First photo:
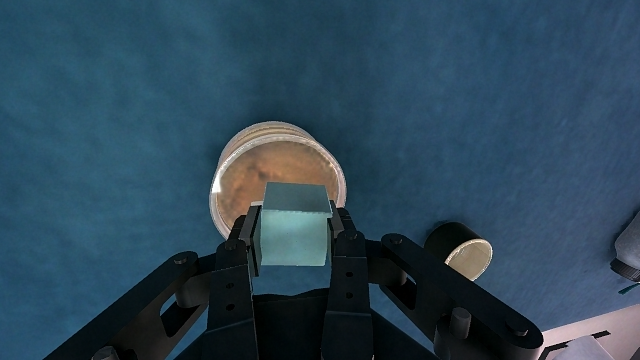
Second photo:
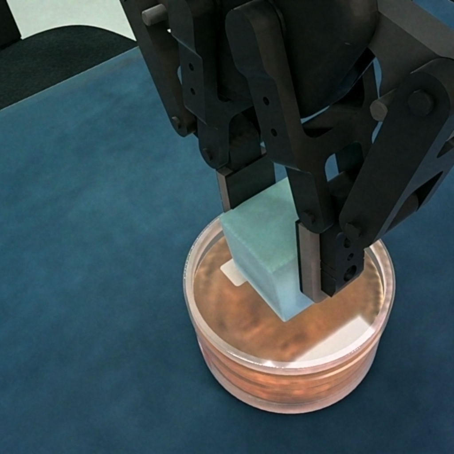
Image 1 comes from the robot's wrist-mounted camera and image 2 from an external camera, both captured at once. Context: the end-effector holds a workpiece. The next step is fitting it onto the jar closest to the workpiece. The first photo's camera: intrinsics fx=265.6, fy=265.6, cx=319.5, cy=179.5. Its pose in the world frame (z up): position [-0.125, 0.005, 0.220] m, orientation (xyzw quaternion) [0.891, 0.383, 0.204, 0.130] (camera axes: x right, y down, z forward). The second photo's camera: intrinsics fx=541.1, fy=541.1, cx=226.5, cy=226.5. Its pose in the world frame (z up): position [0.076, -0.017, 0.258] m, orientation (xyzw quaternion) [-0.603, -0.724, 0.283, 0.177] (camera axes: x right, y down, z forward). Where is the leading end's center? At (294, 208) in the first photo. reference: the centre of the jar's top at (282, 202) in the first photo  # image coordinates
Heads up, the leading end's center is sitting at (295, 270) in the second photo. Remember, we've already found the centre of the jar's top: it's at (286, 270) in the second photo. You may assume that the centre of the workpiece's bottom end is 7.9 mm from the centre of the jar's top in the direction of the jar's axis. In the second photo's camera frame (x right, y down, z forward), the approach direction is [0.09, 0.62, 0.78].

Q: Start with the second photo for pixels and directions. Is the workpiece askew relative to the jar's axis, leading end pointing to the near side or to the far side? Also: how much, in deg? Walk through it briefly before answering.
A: Leading end at (295, 270)
30 mm back along its center line: (283, 218)
If it were straight, that would be at (296, 223)
The difference has a component of 5.2 px to the far side
At about 2.14 px/mm, that's 5.2 / 2.14 = 2.4 mm
Its rear end leans asin(2.4 / 30) = 5° that way, so its leading end points to the near side
Answer: near side, 5°
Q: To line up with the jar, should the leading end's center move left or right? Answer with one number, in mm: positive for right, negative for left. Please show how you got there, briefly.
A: Leading end at (295, 270), jar at (286, 270)
Gap along the axis ≈ 7.9 mm
Pushed straight on, it lands at (295, 280)
Its miss has a component of 8.5 px right
Scale that way ≈ 2.41 px/mm
Offset = 8.5 / 2.41 = 3.5 mm
Answer: -3.5
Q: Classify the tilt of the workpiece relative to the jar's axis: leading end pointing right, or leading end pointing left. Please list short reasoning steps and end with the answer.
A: Leading end at (295, 270)
30 mm back along its center line: (283, 218)
If it were straight, that would be at (296, 223)
The difference has a component of 12.8 px left
At about 2.78 px/mm, that's 12.8 / 2.78 = 4.6 mm
Its rear end leans asin(4.6 / 30) = 9° that way, so its leading end points right
Answer: right
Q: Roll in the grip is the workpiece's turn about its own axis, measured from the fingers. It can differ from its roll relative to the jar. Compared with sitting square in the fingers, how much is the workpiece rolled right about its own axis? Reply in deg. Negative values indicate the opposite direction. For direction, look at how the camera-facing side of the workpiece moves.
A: -8
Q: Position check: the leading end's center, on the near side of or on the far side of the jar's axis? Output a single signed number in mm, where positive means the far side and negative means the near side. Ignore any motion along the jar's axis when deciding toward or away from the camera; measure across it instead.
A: -4.9
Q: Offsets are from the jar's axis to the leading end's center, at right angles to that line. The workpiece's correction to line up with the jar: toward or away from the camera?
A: Away
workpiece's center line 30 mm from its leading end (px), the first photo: (295, 239)
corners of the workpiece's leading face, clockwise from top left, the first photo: (265, 180), (326, 184), (319, 232), (264, 230)
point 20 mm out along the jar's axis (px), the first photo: (287, 218)
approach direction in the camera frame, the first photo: [-0.26, -0.39, 0.88]
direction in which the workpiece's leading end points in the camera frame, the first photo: [-0.10, -0.45, 0.89]
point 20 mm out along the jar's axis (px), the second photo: (286, 242)
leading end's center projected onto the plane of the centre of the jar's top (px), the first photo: (291, 202)
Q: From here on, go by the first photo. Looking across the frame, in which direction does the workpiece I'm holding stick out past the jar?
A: To the right.
